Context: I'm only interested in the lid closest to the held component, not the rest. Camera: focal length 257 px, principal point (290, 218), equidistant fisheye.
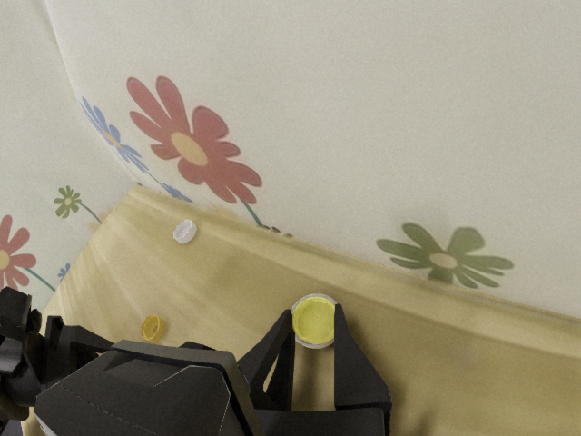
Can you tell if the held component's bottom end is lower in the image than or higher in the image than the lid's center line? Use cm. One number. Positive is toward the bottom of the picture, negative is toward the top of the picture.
0.7
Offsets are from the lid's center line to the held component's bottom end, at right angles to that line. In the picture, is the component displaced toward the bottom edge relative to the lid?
Yes
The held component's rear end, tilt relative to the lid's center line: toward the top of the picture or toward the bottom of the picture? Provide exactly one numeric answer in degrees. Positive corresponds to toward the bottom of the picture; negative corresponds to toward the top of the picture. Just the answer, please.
6
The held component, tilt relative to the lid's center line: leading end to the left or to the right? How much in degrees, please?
4° left
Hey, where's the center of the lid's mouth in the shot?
(313, 319)
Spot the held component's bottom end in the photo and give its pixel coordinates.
(318, 322)
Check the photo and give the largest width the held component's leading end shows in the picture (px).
45
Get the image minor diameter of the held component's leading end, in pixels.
42
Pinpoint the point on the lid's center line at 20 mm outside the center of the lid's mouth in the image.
(304, 309)
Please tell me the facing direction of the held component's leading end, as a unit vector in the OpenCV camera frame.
[0.29, 0.55, 0.78]
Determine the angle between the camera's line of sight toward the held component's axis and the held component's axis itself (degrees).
16
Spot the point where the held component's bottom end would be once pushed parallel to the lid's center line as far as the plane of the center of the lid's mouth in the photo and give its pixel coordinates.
(322, 326)
